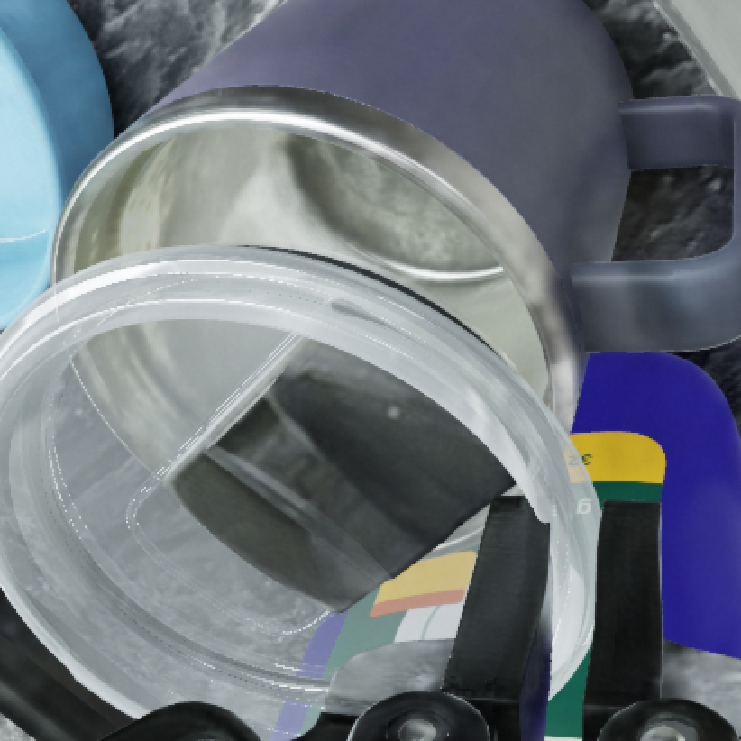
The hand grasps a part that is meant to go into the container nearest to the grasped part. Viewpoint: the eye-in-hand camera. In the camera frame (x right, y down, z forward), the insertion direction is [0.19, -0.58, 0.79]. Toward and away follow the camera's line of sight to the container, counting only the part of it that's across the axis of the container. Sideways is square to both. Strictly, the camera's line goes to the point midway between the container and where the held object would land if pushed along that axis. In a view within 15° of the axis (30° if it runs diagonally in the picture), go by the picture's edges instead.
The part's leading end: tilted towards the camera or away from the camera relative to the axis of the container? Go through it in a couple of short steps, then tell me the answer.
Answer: If it were straight, the part would be seen about 51° from end-on
It's seen about 42° from end-on
Its rear end leans 51 - 42 = 9° towards the camera, so its leading end points away from the camera
So: Away
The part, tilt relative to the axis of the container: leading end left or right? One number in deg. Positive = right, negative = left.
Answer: -3
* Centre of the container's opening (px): (288, 371)
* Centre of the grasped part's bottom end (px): (291, 491)
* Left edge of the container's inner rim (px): (67, 240)
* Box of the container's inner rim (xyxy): [64, 130, 548, 553]
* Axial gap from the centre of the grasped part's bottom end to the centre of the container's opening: 22.2 mm
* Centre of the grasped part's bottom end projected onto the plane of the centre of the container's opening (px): (342, 393)
